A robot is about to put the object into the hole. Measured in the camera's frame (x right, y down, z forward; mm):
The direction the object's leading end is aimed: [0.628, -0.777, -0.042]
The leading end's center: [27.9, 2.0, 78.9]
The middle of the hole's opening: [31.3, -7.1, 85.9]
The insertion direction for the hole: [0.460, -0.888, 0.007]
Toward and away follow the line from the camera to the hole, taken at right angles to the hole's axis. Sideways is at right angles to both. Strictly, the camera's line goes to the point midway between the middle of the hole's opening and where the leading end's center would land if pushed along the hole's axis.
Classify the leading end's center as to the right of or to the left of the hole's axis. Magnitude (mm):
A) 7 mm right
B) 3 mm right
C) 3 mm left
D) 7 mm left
B
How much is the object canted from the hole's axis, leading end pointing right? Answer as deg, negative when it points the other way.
11.8
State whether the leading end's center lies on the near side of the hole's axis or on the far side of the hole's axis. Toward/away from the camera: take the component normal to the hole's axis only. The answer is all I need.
Near side
